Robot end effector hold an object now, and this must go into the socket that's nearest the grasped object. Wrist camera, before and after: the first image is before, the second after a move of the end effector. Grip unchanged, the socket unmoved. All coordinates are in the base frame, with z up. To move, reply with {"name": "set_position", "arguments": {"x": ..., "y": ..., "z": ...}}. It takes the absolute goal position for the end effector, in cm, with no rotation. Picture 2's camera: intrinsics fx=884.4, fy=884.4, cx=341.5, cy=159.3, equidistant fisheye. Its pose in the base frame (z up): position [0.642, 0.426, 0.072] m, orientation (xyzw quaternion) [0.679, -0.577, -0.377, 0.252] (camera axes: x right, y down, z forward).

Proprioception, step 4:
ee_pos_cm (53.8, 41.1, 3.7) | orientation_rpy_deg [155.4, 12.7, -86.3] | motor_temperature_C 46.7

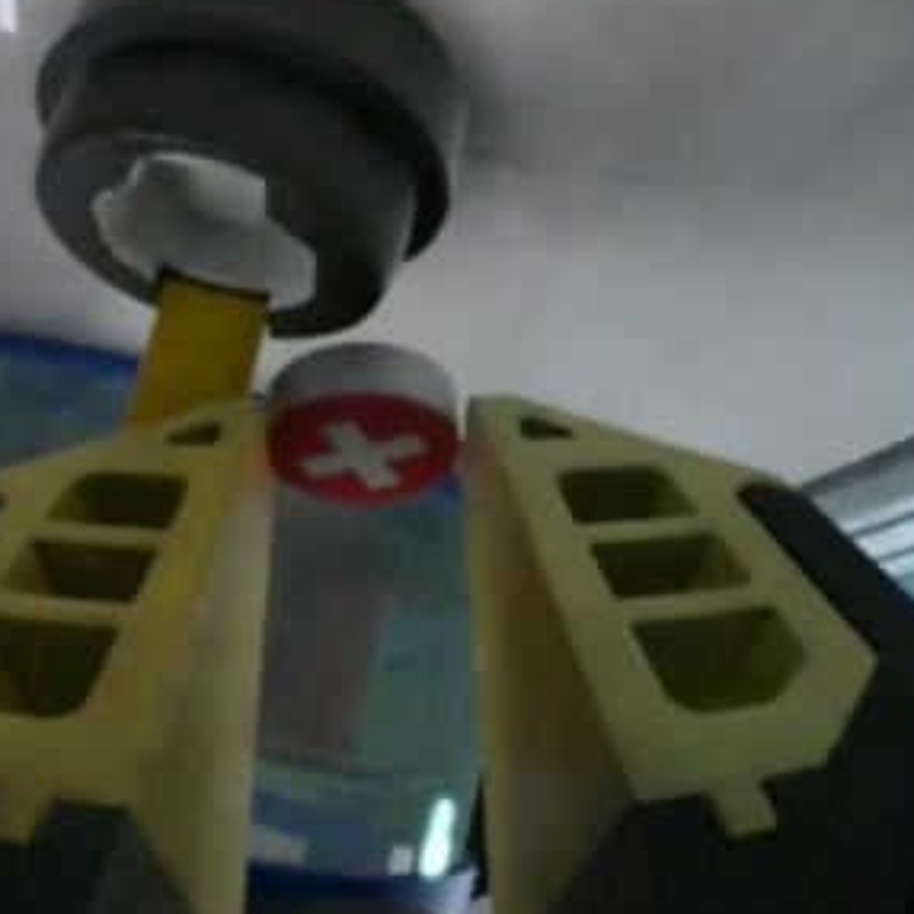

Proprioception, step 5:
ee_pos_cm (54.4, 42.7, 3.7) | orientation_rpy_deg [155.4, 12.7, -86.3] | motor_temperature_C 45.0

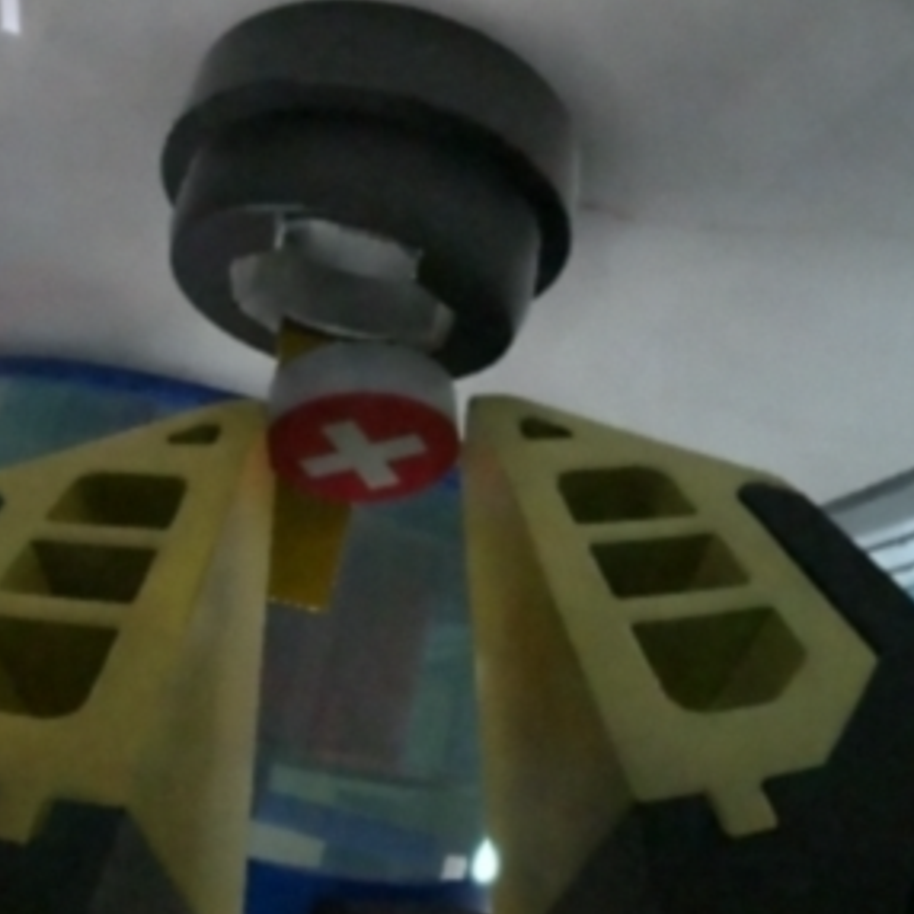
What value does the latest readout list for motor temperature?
45.0 C
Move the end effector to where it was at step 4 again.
{"name": "set_position", "arguments": {"x": 53.8, "y": 41.1, "z": 3.7}}
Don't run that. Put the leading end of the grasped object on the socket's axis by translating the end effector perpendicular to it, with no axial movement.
{"name": "set_position", "arguments": {"x": 55.1, "y": 43.2, "z": 3.7}}
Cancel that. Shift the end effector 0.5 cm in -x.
{"name": "set_position", "arguments": {"x": 53.9, "y": 42.7, "z": 3.7}}
